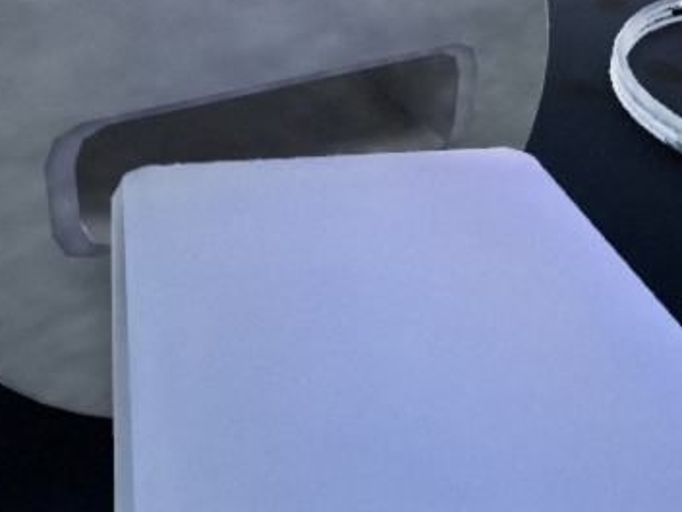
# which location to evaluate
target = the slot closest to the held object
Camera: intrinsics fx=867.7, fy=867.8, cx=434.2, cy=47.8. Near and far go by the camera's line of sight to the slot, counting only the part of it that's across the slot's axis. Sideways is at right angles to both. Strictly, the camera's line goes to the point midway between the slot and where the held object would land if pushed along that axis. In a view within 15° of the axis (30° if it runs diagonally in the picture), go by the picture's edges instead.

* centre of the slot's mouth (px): [291, 141]
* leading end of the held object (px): [333, 194]
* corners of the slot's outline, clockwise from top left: [70, 132], [462, 47], [451, 147], [83, 254]
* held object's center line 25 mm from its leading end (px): [384, 312]
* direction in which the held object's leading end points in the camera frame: [-0.33, -0.38, 0.86]
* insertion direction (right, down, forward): [-0.56, -0.39, 0.73]
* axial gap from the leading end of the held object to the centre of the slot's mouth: 13 mm
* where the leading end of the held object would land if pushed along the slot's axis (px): [292, 150]
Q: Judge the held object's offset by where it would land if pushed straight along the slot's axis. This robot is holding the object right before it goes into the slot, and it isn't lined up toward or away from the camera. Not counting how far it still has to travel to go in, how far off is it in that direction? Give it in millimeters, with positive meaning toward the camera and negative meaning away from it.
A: -1 mm
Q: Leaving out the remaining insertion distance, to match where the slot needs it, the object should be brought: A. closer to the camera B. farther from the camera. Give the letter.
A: A
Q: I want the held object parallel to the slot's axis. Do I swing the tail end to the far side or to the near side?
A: far side
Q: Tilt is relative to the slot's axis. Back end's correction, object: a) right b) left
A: a
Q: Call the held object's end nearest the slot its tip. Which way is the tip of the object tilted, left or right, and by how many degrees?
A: Right, 11 degrees
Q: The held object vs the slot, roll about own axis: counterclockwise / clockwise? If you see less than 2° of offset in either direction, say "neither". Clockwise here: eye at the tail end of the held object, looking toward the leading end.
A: clockwise
